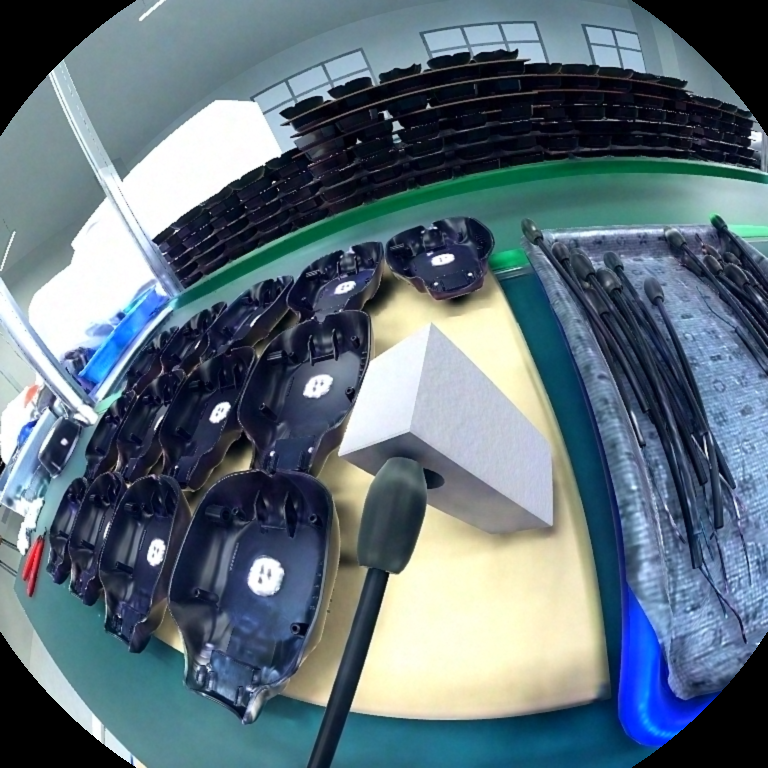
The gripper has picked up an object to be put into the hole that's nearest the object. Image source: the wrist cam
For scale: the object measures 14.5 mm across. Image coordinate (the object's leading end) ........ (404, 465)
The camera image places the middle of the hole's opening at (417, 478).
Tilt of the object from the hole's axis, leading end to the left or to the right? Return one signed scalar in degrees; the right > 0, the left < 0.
0
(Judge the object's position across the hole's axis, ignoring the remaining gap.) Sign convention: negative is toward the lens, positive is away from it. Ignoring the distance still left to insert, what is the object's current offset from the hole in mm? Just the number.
-10.9
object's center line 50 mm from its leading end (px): (354, 664)
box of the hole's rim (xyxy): [390, 466, 444, 489]
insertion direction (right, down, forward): [0.22, -0.75, 0.62]
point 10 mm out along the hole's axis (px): (410, 511)
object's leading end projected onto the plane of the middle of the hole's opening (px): (406, 459)
